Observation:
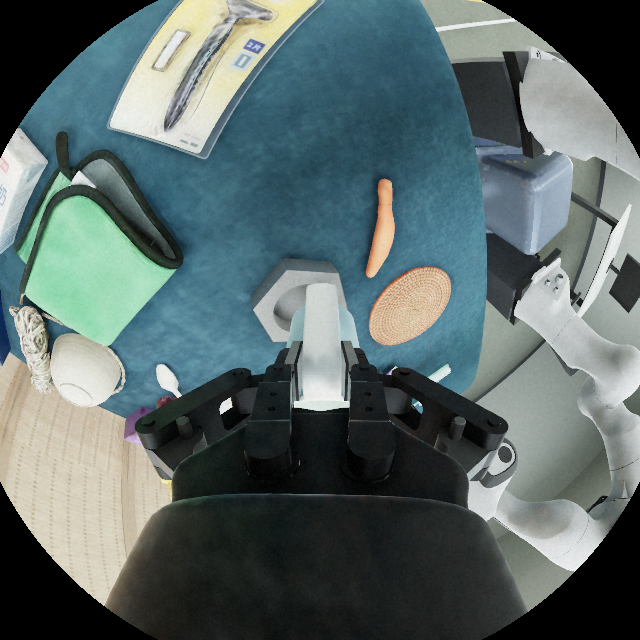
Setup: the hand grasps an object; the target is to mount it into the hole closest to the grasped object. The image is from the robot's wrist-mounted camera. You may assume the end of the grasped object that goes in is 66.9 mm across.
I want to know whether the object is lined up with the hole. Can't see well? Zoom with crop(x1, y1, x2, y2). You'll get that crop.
crop(250, 220, 450, 420)
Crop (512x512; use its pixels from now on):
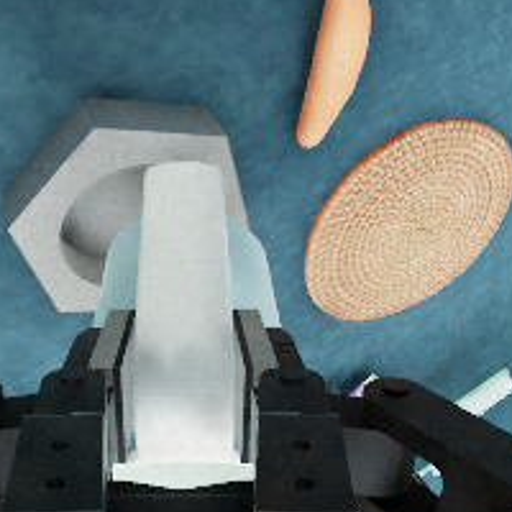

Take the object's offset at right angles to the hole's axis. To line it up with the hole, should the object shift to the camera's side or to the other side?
the camera's side

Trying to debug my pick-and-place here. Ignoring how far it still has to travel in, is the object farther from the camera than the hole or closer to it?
Farther

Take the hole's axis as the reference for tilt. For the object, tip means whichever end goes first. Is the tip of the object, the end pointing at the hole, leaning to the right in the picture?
Yes

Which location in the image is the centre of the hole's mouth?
[137, 231]

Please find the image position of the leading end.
[186, 263]

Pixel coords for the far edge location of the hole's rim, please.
[161, 279]

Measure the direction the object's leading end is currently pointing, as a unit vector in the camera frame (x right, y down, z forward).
[0.01, -0.73, 0.68]

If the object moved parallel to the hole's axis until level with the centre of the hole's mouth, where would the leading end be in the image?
[168, 225]

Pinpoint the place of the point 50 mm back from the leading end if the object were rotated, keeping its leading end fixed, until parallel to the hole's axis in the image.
[230, 355]

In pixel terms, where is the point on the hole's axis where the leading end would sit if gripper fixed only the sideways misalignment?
[154, 270]
